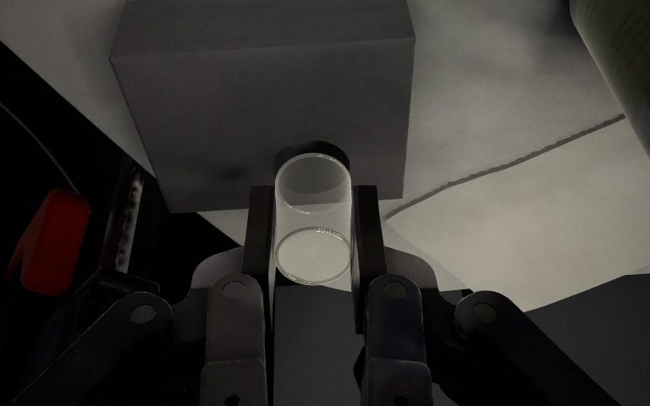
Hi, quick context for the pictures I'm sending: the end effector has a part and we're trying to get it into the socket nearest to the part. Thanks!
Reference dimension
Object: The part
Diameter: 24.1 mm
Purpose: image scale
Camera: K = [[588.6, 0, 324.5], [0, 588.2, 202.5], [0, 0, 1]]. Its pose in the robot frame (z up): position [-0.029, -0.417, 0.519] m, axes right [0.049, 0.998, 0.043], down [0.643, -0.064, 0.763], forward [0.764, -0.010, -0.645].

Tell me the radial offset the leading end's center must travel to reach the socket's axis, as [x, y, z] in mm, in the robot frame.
[-0.4, -0.4, 0.0]

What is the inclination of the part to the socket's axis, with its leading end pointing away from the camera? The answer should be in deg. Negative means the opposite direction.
11

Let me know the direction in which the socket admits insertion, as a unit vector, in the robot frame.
[0.00, 0.00, -1.00]

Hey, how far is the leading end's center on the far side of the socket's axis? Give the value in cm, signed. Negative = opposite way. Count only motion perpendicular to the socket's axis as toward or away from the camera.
0.04

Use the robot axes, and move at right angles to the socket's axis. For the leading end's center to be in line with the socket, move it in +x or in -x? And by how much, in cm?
-x, 0.04 cm

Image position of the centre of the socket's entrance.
[311, 168]

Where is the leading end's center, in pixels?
[313, 184]

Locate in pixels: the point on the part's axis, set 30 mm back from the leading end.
[314, 248]

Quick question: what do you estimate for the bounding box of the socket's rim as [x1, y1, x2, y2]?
[272, 140, 349, 193]

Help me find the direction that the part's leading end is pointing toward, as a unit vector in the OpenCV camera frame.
[-0.03, -0.62, 0.78]

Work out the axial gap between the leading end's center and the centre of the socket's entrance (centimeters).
0.67 cm

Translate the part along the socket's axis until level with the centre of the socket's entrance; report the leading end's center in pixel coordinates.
[312, 169]

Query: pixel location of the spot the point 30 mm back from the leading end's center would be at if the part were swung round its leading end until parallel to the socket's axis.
[316, 262]
